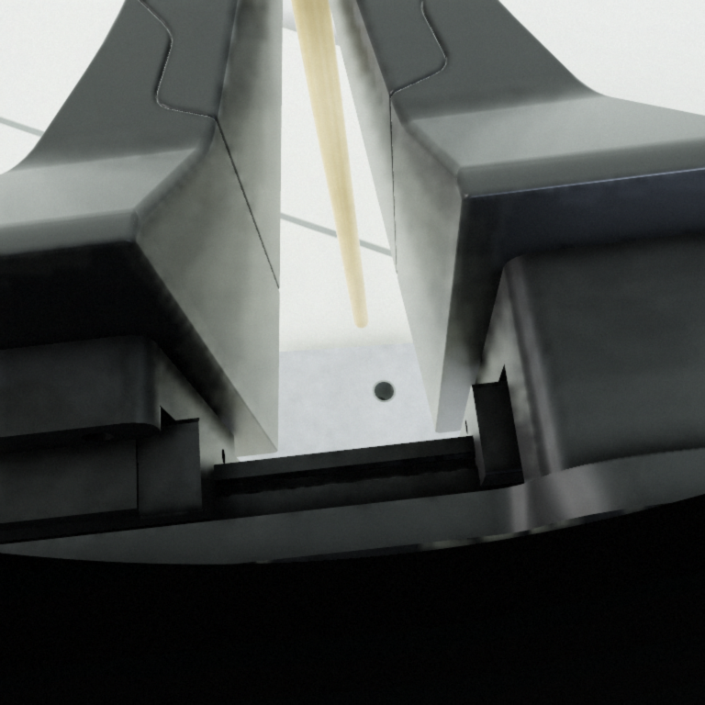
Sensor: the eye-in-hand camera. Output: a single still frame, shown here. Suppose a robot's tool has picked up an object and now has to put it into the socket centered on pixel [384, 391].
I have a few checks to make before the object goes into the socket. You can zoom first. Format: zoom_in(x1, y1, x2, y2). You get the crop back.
zoom_in(230, 210, 430, 410)
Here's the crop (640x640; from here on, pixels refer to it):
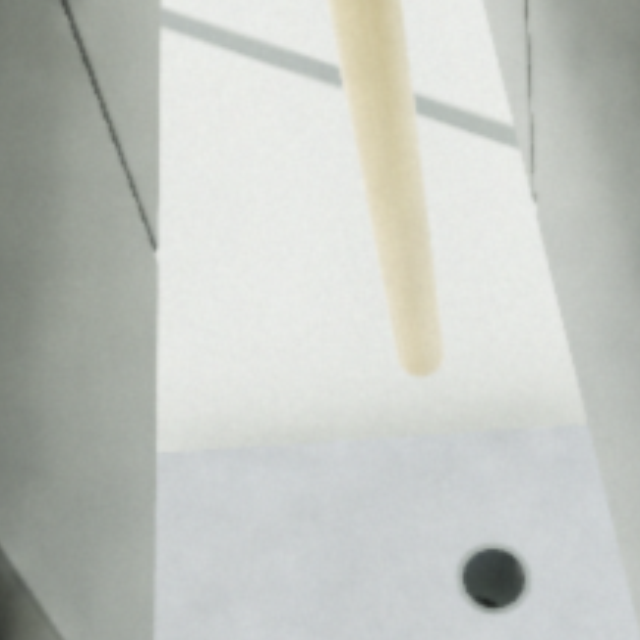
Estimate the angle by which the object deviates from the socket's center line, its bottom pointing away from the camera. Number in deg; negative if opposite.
7
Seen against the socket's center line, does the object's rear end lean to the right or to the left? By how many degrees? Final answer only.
6° left
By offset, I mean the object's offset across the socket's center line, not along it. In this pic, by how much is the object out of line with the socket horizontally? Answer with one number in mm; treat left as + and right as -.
+13.6 mm
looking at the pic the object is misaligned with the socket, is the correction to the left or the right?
to the right
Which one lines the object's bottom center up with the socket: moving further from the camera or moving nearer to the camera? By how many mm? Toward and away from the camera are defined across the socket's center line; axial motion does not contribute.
17.8 mm nearer
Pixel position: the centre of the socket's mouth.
(493, 578)
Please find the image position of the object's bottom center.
(421, 356)
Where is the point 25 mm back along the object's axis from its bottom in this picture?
(408, 275)
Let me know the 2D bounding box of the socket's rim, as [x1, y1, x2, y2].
[462, 548, 525, 608]
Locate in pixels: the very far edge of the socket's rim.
(501, 549)
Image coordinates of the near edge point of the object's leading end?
(415, 379)
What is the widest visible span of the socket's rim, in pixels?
63
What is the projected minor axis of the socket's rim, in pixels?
59
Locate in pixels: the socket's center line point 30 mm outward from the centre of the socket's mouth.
(528, 481)
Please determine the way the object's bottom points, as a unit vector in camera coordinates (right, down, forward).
[0.06, 0.27, 0.96]
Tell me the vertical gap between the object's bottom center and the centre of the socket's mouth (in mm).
10.4
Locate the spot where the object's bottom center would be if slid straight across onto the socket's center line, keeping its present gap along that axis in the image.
(505, 546)
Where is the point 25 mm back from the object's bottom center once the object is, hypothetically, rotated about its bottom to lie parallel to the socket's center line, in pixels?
(443, 256)
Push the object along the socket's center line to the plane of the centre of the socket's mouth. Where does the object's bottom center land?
(413, 393)
